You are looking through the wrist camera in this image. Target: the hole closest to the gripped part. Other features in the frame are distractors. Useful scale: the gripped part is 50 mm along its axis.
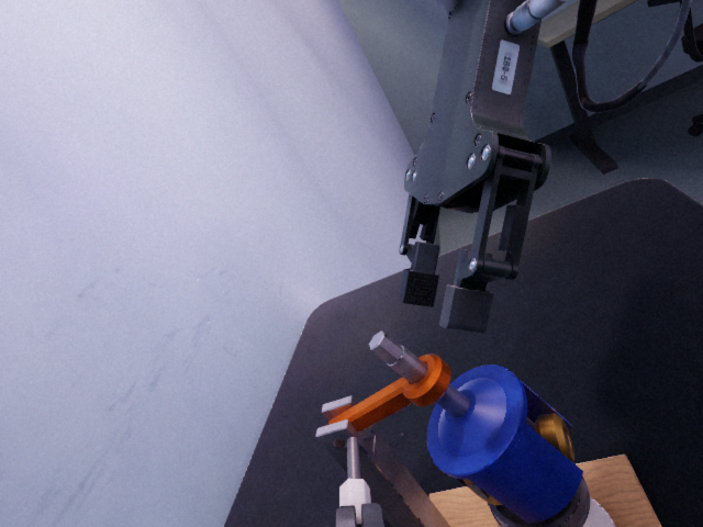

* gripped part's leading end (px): [352, 439]
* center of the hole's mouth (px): [339, 443]
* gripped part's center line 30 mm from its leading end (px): [354, 491]
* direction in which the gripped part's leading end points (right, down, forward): [-0.03, -0.39, 0.92]
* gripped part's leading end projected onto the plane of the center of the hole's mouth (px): [353, 436]
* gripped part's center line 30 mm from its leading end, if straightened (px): [344, 495]

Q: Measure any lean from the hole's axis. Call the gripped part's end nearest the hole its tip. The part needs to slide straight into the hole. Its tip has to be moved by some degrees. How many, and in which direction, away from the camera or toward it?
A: 8 degrees, toward the camera.

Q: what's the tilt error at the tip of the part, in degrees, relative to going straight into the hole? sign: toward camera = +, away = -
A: -8°

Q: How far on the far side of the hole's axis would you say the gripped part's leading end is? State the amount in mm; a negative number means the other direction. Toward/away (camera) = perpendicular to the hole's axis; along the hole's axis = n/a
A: -7.8

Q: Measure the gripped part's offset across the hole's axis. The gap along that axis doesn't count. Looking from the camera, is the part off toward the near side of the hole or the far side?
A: Near side

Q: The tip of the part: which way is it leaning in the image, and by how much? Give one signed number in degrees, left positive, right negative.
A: 8°

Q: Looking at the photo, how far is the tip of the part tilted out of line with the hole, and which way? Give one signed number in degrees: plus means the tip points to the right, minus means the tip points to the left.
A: -8°
